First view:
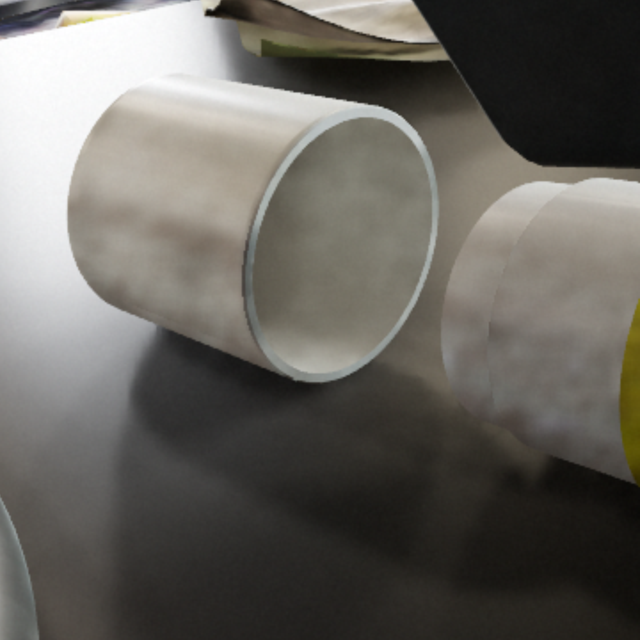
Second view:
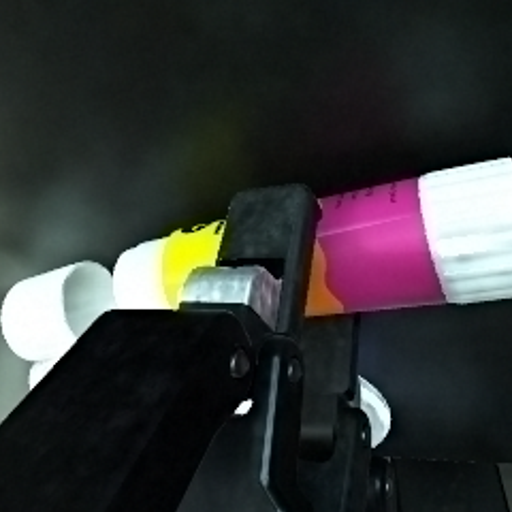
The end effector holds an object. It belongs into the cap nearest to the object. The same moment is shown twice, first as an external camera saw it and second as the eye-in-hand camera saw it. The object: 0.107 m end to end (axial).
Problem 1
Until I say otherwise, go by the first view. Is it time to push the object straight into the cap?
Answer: Not yet. Tilt the object's rear end 3° toward the bottom of the picture and 3° to the far side, pivoting on its leading end. Shift the object 2.6 mm to the near side. Then slide it straight in.
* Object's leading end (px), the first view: (520, 303)
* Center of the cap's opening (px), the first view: (346, 247)
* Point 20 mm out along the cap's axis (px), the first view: (509, 294)
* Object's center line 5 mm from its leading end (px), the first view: (565, 313)
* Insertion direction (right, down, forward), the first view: [-0.56, -0.24, 0.79]
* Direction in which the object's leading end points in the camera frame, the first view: [-0.53, -0.19, 0.83]
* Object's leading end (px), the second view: (137, 285)
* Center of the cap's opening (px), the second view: (94, 304)
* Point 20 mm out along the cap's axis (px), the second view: (140, 293)
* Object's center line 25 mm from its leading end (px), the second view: (202, 275)
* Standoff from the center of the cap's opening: 19.8 mm
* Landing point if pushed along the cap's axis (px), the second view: (91, 297)
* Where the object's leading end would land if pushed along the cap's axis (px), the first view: (359, 257)
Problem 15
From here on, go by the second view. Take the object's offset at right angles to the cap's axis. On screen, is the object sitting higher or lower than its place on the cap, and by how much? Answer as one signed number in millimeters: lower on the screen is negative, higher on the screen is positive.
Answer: +2.7 mm
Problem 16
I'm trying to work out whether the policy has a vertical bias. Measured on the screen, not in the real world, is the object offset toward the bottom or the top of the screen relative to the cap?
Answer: Top
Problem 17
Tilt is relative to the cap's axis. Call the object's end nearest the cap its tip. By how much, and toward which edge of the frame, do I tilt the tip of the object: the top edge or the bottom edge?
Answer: 4° toward the bottom edge
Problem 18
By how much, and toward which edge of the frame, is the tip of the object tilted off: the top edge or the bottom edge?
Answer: 4° toward the top edge
